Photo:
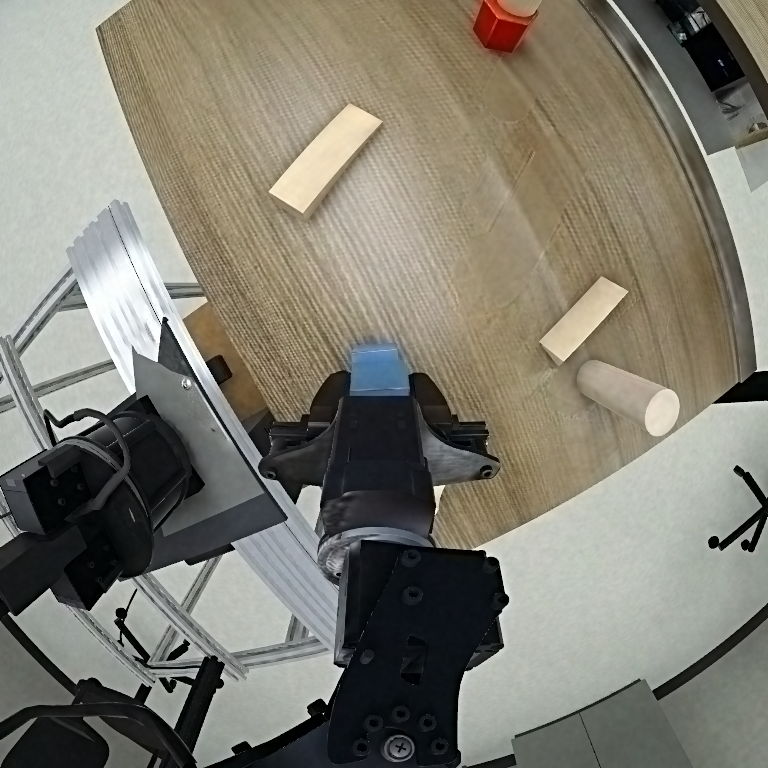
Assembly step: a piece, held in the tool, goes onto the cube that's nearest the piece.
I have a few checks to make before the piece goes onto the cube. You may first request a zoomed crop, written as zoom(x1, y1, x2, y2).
zoom(330, 320, 430, 420)
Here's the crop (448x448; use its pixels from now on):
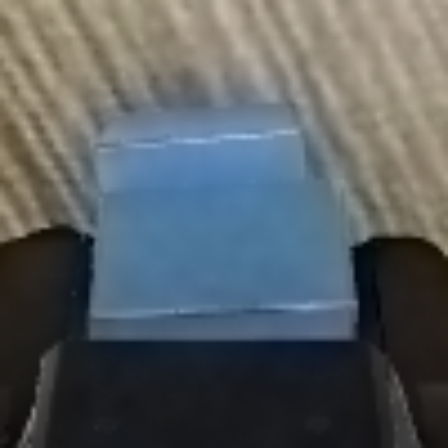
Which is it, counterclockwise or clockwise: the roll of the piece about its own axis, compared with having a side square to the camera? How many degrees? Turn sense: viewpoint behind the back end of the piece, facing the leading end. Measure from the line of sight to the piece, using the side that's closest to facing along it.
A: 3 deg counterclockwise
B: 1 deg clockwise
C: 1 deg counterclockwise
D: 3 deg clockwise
A
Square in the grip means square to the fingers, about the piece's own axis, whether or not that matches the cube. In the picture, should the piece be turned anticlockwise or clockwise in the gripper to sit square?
clockwise
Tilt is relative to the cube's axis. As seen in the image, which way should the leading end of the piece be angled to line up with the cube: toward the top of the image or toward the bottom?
bottom
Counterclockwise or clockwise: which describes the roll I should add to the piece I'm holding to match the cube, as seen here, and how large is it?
Counterclockwise, 3°.
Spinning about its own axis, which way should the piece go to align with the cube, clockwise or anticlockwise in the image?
It should go anticlockwise.
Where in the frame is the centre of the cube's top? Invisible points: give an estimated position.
(208, 242)
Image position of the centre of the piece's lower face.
(226, 283)
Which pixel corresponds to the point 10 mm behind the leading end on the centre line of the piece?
(226, 325)
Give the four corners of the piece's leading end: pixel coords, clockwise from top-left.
(99, 186), (341, 176), (344, 374), (118, 383)
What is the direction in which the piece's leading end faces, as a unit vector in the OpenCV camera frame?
[-0.01, -0.51, 0.86]
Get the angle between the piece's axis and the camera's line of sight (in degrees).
31
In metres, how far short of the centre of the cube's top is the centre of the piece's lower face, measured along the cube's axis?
Can't tell exactly from nearly end-on: probably 0.010 to 0.034 m. A look from the side would help.
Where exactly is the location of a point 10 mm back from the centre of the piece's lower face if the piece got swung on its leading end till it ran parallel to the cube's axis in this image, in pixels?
(225, 303)
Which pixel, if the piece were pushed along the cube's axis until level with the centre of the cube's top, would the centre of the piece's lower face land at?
(227, 245)
